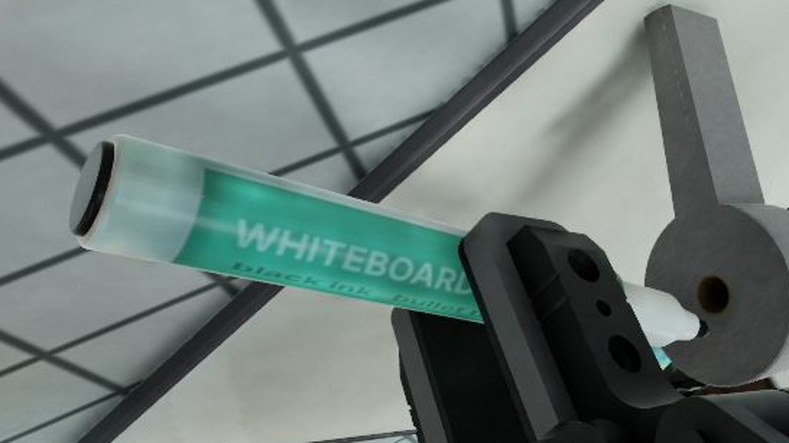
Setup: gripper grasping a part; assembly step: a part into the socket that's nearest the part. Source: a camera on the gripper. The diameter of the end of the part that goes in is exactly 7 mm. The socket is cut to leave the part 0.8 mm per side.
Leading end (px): (708, 330)
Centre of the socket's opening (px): (713, 295)
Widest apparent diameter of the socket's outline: 37 px
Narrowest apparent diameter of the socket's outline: 30 px
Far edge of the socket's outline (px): (698, 297)
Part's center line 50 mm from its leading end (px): (541, 291)
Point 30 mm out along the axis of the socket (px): (629, 307)
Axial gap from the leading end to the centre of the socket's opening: 3.4 mm
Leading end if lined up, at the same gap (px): (704, 296)
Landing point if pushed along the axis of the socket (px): (716, 329)
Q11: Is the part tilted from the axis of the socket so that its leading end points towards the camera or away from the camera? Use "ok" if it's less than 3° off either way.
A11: ok
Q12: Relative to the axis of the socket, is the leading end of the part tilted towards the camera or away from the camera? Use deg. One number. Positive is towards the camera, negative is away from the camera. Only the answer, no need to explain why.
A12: +1.4
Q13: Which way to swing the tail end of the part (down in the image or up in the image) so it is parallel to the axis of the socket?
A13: Down
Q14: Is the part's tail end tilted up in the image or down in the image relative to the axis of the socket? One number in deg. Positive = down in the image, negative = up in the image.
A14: -15.2
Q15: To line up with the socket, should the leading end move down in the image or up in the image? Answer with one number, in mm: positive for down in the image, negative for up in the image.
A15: -7.9
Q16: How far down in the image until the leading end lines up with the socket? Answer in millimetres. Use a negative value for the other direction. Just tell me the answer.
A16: -7.9
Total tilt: 15.2°
